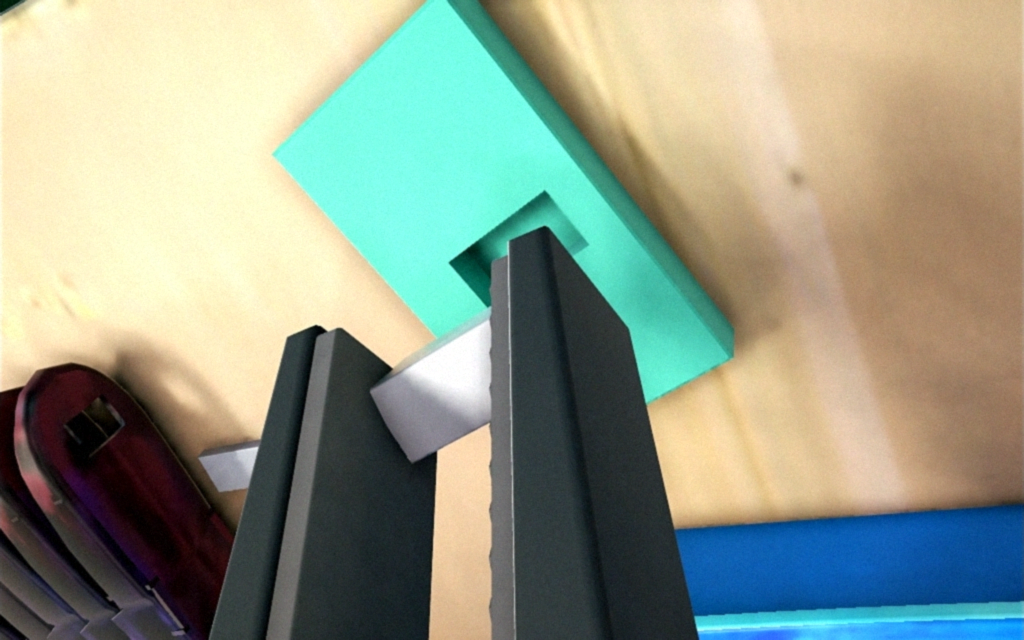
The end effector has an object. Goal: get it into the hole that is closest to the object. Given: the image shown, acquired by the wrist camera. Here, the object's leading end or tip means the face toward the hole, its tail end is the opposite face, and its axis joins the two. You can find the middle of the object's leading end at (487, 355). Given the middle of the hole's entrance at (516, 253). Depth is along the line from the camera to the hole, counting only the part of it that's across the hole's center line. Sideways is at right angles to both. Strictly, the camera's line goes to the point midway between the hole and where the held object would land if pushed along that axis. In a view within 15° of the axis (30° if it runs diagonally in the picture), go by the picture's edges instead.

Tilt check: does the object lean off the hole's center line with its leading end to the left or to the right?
right

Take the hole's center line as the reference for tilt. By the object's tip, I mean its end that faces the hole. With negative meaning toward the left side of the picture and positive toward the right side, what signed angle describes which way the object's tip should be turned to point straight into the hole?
-7°

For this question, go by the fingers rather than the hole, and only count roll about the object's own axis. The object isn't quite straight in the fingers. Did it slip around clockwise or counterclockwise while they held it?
It slipped around counterclockwise, 9 degrees.

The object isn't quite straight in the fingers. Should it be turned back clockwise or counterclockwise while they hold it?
It should be turned back clockwise, 9 degrees.

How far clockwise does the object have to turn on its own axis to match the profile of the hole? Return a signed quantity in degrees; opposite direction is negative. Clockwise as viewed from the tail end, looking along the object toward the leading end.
-4

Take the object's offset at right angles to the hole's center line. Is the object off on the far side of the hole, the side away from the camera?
No

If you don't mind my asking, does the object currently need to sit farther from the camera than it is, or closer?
farther

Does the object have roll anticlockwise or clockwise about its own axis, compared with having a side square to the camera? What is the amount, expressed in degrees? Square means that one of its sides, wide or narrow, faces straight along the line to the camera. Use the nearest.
clockwise, 15°

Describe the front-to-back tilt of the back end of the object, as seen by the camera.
Leaning toward the camera

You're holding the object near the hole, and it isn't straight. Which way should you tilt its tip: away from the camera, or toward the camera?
toward

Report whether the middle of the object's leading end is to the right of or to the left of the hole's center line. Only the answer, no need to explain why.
right

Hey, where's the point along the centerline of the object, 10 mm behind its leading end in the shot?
(459, 385)

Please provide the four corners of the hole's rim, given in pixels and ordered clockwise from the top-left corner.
(448, 262), (545, 190), (589, 244), (491, 311)

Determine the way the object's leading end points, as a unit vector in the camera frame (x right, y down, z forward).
[0.29, -0.30, 0.91]

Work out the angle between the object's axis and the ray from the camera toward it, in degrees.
28°

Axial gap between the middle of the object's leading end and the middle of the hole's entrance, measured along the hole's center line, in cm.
3.1 cm

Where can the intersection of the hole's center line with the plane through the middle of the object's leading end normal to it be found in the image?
(457, 354)

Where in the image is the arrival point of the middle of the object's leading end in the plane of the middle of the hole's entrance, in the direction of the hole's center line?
(540, 254)
